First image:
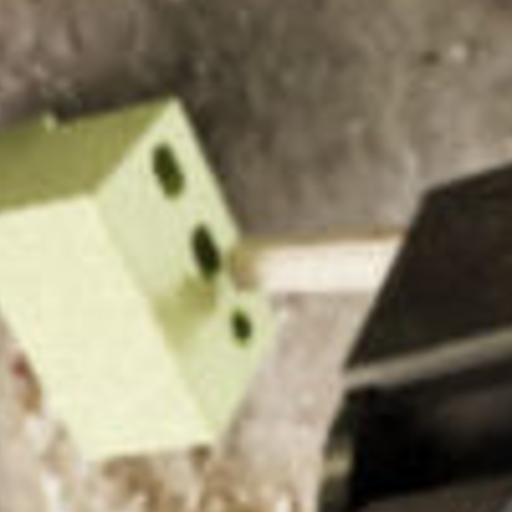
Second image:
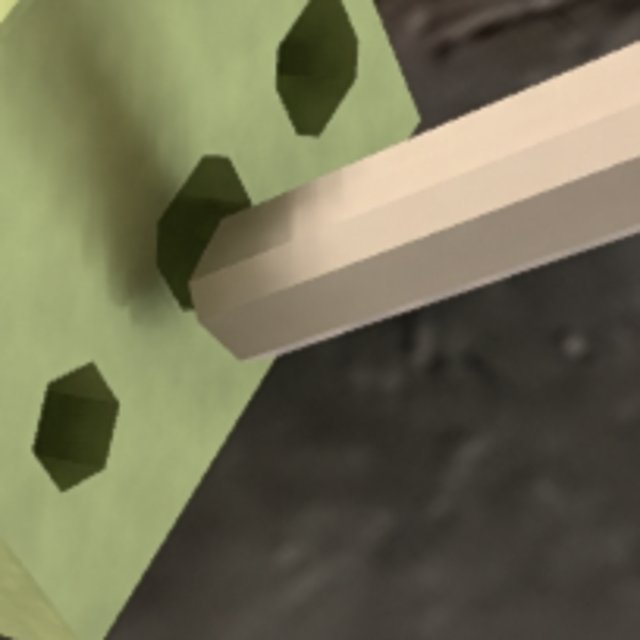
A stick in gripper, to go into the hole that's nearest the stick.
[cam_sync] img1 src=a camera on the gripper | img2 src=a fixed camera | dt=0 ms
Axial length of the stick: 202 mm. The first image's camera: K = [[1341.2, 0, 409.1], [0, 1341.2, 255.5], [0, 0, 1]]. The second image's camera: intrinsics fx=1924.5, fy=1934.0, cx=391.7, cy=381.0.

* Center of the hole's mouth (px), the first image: [205, 251]
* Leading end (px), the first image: [242, 266]
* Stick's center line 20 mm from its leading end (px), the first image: [307, 262]
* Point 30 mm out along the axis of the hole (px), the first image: [338, 226]
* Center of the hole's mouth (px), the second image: [205, 233]
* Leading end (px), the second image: [244, 288]
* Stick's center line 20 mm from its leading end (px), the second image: [444, 212]
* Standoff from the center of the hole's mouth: 6.5 mm
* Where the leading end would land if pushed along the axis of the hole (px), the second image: [173, 278]
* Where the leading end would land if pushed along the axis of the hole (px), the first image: [214, 271]

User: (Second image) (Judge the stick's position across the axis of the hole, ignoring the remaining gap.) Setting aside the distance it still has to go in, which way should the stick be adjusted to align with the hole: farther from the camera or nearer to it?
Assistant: Farther

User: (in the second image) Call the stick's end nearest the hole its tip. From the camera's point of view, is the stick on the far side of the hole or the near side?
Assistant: The near side

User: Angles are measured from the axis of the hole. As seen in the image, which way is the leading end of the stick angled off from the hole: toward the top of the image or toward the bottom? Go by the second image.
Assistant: bottom

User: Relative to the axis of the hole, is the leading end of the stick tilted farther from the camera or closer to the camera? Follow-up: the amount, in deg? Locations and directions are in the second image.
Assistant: 14° farther

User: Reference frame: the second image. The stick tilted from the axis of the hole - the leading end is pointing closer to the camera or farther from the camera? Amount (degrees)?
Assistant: 14° farther

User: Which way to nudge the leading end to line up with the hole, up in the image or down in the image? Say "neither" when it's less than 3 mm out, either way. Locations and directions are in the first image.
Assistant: Up
